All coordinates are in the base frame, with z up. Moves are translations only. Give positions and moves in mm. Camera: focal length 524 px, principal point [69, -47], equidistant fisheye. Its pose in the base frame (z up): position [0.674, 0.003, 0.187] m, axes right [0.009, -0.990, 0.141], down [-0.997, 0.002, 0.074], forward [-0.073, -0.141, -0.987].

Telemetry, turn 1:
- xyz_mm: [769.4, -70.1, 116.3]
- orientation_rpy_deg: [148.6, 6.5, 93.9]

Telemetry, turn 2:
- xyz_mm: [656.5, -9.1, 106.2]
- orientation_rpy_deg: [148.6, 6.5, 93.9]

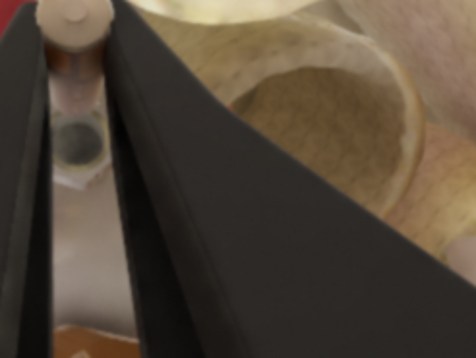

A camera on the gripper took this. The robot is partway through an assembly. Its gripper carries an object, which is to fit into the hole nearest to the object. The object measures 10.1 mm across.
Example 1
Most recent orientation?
[148.6, 6.5, 93.9]

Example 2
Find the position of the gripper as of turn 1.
[769.4, -70.1, 116.3]

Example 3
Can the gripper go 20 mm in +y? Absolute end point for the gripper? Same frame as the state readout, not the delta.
[656.5, 10.9, 106.2]

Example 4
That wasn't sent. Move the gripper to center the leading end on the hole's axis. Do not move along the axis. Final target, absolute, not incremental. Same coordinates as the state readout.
[653.9, -9.1, 108.1]
